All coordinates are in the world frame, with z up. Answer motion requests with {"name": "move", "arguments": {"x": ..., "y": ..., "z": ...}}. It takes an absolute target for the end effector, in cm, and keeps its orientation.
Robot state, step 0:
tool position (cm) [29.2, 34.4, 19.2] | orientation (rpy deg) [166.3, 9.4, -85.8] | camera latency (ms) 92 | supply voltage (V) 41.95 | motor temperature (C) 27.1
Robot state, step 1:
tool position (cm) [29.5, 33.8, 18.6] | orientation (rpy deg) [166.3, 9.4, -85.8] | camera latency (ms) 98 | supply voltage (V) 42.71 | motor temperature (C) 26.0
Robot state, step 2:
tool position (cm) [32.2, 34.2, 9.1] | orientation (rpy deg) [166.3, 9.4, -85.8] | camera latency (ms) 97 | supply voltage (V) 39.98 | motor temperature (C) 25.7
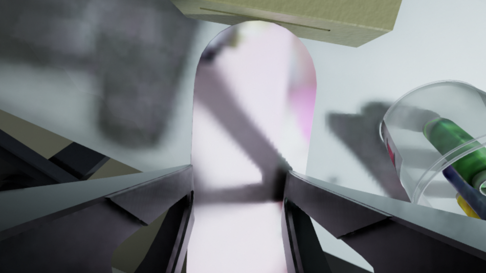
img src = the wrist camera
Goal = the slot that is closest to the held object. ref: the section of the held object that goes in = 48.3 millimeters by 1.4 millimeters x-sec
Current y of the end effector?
34.2 cm
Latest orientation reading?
[166.3, 9.4, -85.8]
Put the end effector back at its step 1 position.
{"name": "move", "arguments": {"x": 29.5, "y": 33.8, "z": 18.6}}
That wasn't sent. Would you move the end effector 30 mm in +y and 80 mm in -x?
{"name": "move", "arguments": {"x": 24.2, "y": 37.2, "z": 9.1}}
